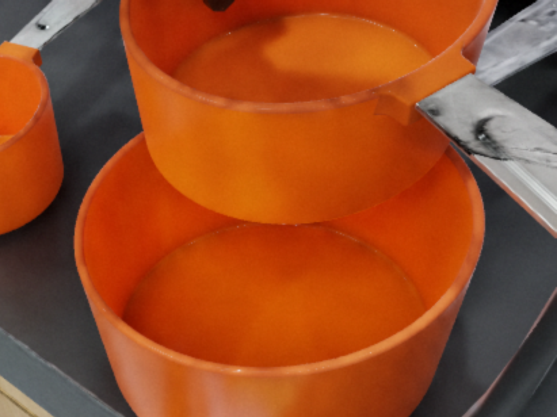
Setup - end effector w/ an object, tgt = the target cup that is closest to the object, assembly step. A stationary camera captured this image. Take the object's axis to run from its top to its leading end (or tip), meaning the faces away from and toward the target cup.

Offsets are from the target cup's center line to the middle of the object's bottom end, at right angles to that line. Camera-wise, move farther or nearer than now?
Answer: Nearer

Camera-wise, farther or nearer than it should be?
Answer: Farther

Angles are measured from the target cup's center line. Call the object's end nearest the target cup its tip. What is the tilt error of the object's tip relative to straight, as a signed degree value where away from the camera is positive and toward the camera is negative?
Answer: +3°

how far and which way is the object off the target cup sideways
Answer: 5.7 mm right

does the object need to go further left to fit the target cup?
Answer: yes

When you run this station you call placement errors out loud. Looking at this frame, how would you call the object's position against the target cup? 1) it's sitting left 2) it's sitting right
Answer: 2
